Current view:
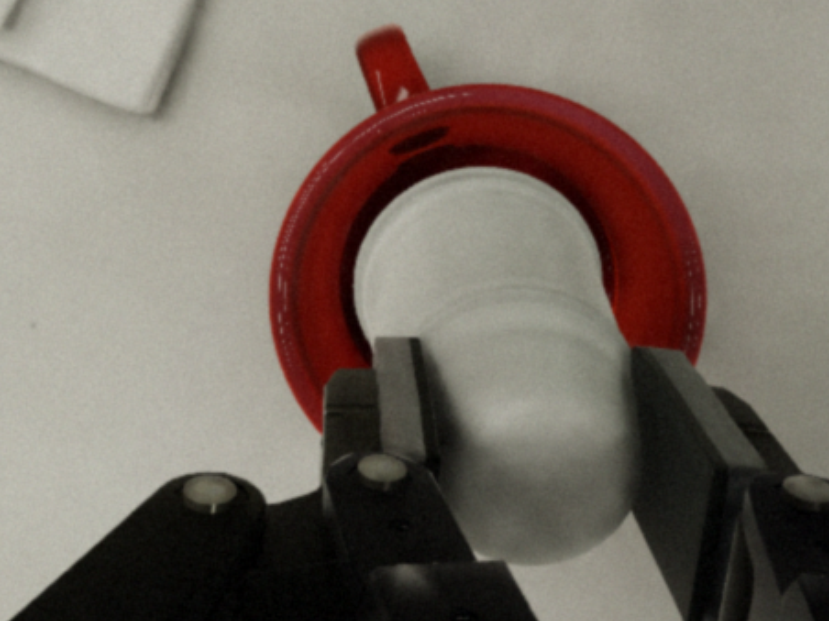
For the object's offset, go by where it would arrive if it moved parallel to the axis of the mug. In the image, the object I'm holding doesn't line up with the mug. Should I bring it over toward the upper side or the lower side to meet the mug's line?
lower
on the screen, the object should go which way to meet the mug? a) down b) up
a
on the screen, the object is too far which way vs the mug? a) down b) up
b
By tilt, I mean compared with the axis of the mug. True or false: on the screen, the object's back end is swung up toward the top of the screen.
False
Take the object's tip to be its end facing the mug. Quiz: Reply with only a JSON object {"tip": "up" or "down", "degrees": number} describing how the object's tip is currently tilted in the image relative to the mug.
{"tip": "up", "degrees": 19.3}
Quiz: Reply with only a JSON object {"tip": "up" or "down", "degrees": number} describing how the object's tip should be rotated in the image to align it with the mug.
{"tip": "down", "degrees": 19.3}
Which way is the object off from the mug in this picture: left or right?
left
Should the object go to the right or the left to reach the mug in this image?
The right
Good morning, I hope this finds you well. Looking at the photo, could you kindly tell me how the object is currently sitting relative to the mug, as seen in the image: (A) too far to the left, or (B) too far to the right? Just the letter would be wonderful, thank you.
A
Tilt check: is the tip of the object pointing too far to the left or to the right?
left
